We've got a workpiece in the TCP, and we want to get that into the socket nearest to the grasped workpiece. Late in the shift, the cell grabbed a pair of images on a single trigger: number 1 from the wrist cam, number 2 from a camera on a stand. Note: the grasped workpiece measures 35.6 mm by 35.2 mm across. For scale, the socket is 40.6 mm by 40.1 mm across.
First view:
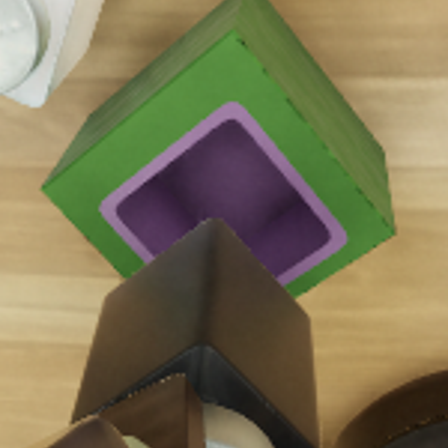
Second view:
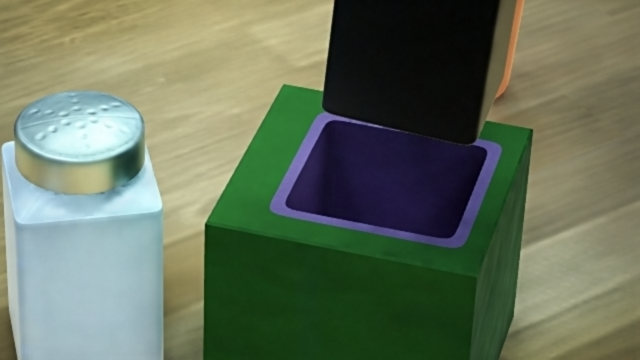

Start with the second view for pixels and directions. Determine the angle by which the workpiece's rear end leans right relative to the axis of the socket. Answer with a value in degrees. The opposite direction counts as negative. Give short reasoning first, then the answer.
Leading end at [413, 95]
20 mm back along its center line: [425, 18]
If it were straight, that would be at [419, 18]
The difference has a component of 5.9 px right
At about 4.52 px/mm, that's 5.9 / 4.52 = 1.3 mm
Its rear end leans asin(1.3 / 20) = 4° that way, so its leading end points left
=> 4
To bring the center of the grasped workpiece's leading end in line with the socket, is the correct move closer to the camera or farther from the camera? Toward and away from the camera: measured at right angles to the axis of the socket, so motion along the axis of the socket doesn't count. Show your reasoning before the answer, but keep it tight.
The second view: leading end at [413, 95], socket at [388, 177]
The first view: leading end at [207, 308], socket at [222, 223]
Let g be the gap along the axis, d the offset away from the second view's camera, and s the offset to the right in the second view
s ≈ 4.6 mm
In the second view it looks 18.9 mm out along the axis: 0.83 g + 0.56 d = 18.9
In the first view it looks 19.5 mm out along the axis: 0.43 g - 0.81 d + 0.41 s = 19.5
Solving: g = 27.6 mm, d = -7.1 mm
=> Farther
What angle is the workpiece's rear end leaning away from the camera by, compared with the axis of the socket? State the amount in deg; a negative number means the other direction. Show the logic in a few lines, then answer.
If it were straight, the workpiece would be seen about 58° from end-on
It's seen about 59° from end-on
Its rear end leans 59 - 58 = 1° farther from the camera, so its leading end points closer to the camera
=> 1
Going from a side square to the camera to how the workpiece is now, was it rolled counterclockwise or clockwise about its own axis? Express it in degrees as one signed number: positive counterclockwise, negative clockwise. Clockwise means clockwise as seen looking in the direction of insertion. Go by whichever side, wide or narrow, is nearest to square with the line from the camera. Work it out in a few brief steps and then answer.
Across its leading end, its midline runs from [338, 77] to [490, 113]
Square to the camera, that would run from [335, 83] to [491, 106]
So it's rolled about 9° clockwise
=> -9
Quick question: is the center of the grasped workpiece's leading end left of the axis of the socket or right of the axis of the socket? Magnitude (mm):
Right, 4.6 mm
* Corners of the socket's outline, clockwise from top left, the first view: [110, 209], [232, 113], [336, 238], [212, 320]
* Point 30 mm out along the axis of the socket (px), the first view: [209, 280]
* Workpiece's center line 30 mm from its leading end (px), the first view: [200, 385]
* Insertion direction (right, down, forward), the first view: [0.14, -0.52, 0.84]
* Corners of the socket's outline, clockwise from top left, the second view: [328, 118], [490, 147], [452, 240], [281, 207]
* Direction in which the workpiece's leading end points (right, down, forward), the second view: [-0.10, 0.83, 0.55]
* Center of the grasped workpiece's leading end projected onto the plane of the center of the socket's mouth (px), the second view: [406, 195]
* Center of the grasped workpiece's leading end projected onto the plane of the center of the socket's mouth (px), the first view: [219, 253]
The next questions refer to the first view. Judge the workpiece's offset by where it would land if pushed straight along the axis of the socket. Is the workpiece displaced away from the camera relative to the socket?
Yes
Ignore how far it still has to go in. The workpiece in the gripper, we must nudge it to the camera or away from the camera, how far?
To the camera, 8.4 mm.
